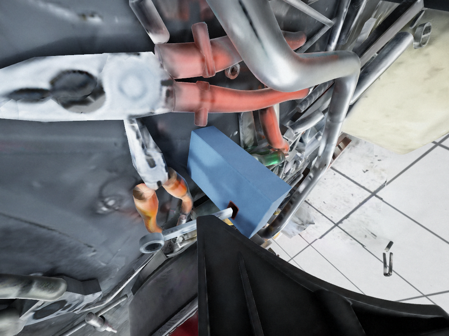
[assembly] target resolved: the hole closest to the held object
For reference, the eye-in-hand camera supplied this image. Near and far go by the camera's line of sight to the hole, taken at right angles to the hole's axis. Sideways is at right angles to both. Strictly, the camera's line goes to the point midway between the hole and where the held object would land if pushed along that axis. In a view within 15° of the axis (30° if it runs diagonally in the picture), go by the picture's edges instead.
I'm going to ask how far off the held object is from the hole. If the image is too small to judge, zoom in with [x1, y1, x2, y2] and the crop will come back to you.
[190, 160, 290, 260]
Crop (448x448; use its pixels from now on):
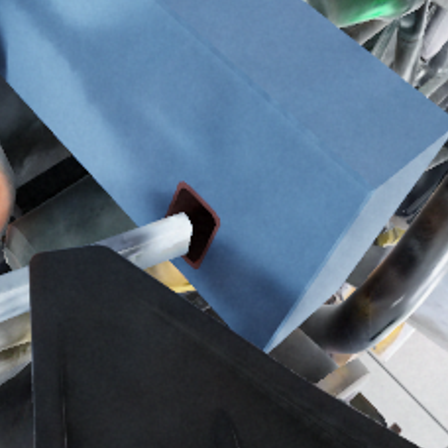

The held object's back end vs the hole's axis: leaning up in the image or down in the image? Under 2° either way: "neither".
Up

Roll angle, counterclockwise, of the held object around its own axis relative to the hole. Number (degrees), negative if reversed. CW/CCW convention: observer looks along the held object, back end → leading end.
3

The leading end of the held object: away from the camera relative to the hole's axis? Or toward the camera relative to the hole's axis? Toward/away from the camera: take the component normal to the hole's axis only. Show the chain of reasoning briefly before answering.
Leading end at (185, 233), hole at (189, 226)
Gap along the axis ≈ 6.7 mm
Pushed straight in, it lands at (211, 215)
Its miss has a component of 25.0 px toward the camera
Scale that way ≈ 3.18 px/mm
Offset = 25.0 / 3.18 = 7.9 mm
=> Toward

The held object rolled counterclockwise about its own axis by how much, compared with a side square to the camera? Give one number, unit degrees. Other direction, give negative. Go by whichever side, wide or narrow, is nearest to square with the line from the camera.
28

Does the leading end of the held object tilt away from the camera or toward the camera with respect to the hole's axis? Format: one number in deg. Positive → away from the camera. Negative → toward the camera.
-16

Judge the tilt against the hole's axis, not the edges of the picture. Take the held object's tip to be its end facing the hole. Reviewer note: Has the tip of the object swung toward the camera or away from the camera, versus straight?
The tip has swung 16° toward the camera.

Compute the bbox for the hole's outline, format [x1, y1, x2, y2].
[162, 183, 218, 266]

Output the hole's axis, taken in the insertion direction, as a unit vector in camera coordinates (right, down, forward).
[0.72, -0.32, 0.62]

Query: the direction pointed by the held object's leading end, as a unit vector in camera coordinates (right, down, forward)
[0.91, -0.24, 0.33]

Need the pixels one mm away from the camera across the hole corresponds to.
3.1

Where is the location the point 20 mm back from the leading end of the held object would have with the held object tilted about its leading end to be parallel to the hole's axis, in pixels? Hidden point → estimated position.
(95, 293)

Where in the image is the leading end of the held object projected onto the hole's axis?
(163, 243)
